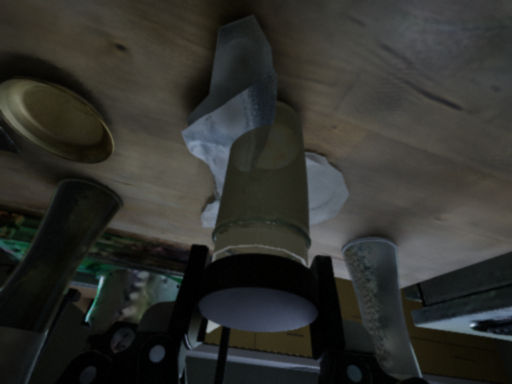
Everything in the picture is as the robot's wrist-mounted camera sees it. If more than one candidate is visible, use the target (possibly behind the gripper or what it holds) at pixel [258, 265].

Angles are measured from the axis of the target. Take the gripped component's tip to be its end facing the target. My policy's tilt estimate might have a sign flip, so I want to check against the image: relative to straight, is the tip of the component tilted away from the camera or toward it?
The tip is tilted away from the camera.

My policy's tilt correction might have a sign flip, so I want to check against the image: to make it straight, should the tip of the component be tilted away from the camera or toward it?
The tip should be tilted toward the camera.

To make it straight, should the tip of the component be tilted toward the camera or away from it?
The tip should be tilted 8° toward the camera.
